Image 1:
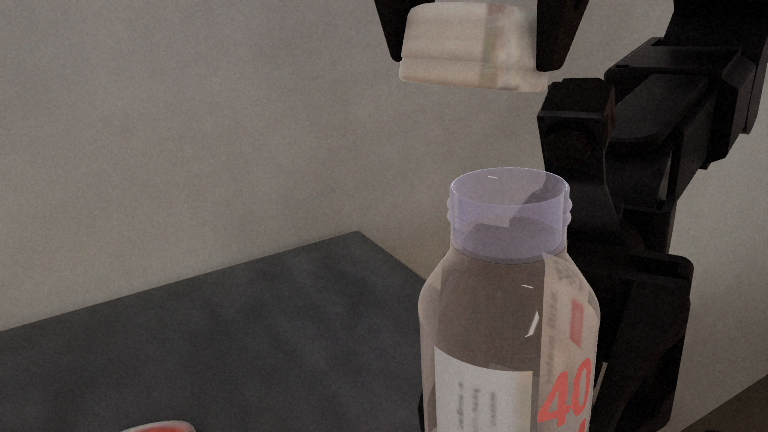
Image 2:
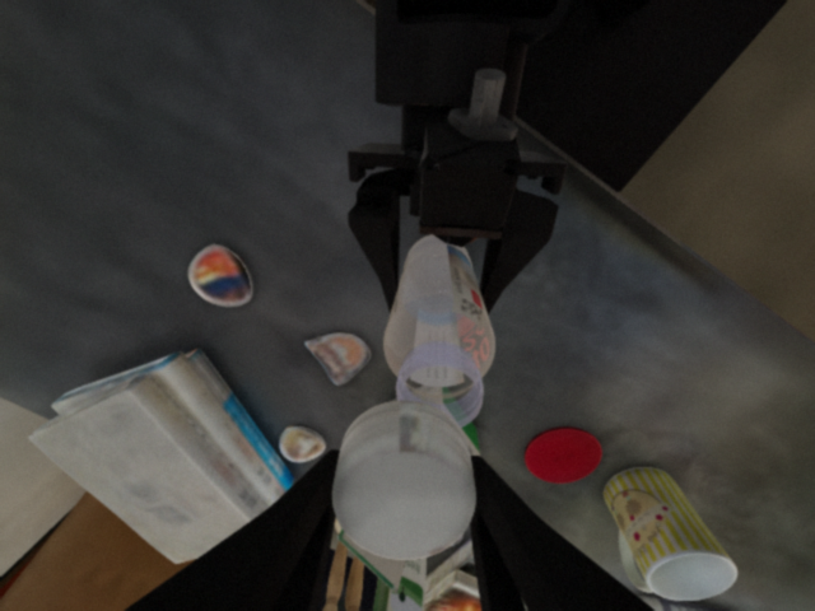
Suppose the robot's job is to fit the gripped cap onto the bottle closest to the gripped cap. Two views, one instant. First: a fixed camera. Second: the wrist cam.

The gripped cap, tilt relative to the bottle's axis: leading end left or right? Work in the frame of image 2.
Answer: Left

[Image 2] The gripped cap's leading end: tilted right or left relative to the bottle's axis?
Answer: Left

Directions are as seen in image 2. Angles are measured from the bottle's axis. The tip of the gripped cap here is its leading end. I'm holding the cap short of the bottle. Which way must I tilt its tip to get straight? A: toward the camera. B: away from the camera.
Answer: A

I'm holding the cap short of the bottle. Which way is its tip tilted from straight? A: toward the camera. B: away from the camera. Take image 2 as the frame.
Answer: B

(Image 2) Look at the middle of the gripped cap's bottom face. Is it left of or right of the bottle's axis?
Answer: Left

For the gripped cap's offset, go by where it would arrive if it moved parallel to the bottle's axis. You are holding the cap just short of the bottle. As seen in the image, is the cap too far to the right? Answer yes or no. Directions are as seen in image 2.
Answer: No

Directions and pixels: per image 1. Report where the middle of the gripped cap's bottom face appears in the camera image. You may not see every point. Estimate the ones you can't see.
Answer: (470, 87)

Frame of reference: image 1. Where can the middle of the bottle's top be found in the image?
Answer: (508, 184)

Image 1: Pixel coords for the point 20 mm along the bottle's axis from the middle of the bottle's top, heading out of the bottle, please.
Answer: (509, 118)

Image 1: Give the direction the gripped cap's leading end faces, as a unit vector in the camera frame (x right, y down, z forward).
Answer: [-0.08, 0.96, 0.26]

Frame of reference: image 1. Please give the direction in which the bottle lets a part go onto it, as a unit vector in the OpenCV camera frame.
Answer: [0.07, 0.92, 0.38]

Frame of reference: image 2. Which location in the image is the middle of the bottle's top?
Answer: (439, 400)

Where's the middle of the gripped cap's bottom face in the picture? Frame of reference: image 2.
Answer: (404, 455)

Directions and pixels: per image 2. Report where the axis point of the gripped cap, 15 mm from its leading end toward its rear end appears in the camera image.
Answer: (404, 491)

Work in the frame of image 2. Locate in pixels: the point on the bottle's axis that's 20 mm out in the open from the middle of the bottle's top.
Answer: (439, 437)

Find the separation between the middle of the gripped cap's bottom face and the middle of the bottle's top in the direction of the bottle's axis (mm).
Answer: 28.6 mm

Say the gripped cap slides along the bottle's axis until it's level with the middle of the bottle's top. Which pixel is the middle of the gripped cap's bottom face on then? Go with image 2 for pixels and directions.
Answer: (411, 398)

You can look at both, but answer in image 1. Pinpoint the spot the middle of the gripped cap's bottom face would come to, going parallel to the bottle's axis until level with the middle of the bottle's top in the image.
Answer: (471, 180)
